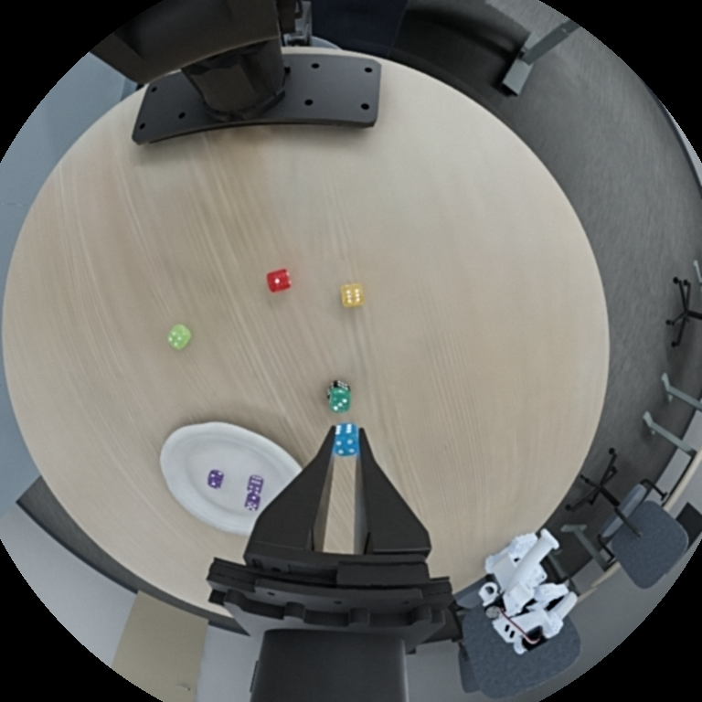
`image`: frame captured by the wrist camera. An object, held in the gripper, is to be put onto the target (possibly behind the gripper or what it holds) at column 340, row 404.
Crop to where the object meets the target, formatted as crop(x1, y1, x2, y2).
crop(280, 360, 380, 460)
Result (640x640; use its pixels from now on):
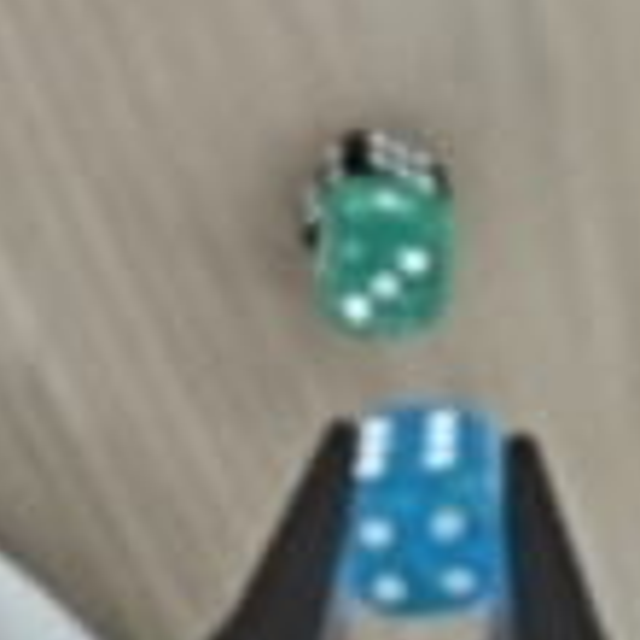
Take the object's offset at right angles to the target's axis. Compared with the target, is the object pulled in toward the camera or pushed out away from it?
Pulled in
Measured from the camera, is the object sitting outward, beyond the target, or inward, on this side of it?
Inward
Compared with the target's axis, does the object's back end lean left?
yes
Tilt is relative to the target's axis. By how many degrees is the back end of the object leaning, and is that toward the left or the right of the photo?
6°, toward the left.
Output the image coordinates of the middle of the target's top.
(385, 285)
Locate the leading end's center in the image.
(424, 465)
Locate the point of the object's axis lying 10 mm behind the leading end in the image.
(419, 529)
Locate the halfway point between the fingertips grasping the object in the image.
(437, 482)
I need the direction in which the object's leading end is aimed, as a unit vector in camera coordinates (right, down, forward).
[0.03, -0.29, 0.96]
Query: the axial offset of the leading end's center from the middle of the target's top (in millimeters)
39
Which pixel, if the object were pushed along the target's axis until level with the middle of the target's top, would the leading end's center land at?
(398, 266)
